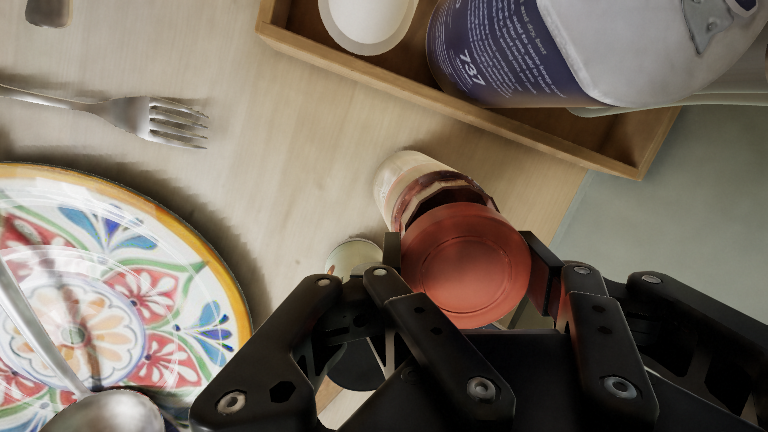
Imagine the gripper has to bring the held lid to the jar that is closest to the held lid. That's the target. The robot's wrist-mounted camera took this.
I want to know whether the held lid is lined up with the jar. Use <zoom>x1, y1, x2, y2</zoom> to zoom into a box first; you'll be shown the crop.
<zoom>330, 150, 530, 350</zoom>
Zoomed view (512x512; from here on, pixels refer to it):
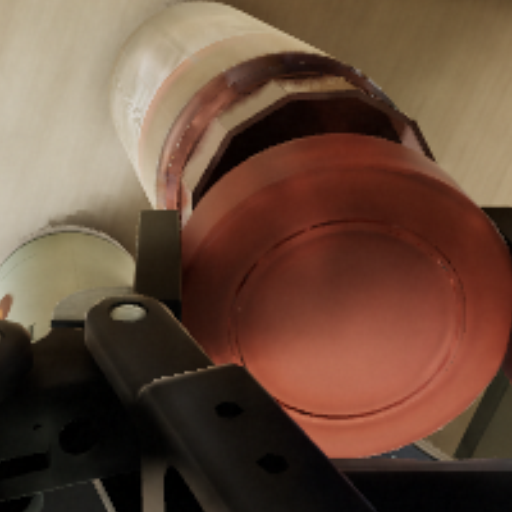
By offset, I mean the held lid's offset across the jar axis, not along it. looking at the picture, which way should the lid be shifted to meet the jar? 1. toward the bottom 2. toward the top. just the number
2
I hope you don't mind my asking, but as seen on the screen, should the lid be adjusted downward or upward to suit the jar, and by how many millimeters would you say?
Upward, 7.6 mm
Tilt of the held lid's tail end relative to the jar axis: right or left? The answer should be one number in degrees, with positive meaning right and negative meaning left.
-8
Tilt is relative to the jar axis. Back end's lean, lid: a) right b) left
b
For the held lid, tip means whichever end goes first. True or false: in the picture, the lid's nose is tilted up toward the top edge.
True
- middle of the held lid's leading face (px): [327, 280]
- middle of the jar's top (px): [319, 217]
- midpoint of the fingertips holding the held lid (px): [317, 250]
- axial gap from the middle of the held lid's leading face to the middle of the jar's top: 1.09 cm
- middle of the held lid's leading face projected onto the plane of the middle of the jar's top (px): [307, 255]
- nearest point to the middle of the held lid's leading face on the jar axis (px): [340, 239]
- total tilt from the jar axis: 9 degrees
